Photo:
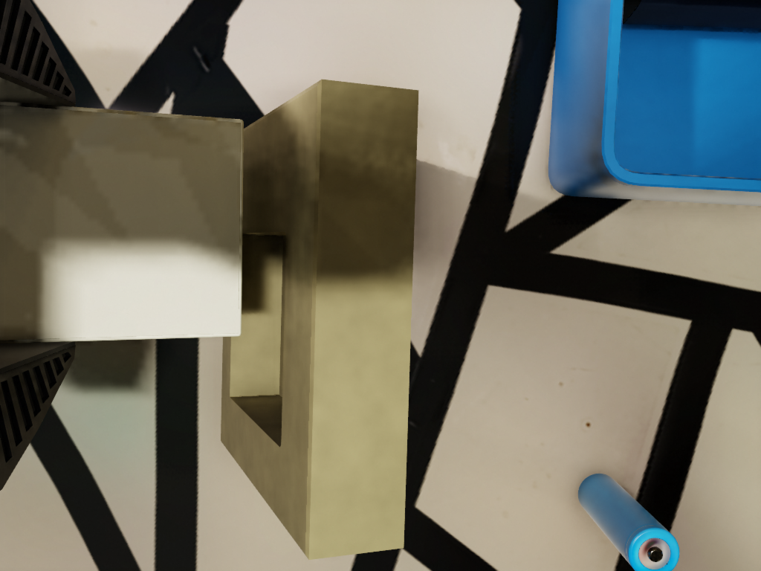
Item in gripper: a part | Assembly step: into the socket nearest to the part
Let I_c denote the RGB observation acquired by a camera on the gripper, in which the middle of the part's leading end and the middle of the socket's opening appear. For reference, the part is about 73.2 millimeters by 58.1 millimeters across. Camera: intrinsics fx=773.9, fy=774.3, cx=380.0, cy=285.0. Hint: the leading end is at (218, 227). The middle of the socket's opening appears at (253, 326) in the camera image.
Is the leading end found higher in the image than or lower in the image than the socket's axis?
Higher

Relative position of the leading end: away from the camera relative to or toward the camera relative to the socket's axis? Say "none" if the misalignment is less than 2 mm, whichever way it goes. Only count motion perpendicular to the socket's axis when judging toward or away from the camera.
Toward

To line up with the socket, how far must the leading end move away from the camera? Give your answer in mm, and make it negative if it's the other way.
7

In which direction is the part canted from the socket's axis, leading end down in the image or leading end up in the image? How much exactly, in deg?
1 degree up

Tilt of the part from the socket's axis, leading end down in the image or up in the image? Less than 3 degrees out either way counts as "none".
none

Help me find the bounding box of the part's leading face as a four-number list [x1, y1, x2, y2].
[199, 118, 244, 337]

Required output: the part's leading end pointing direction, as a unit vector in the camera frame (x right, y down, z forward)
[0.93, -0.01, 0.38]

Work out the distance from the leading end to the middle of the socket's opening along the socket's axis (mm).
13

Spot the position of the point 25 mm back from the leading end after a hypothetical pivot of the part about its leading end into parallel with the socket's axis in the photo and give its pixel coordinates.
(134, 224)

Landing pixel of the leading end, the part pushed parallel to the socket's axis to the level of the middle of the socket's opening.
(260, 229)

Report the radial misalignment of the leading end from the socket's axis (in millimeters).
32
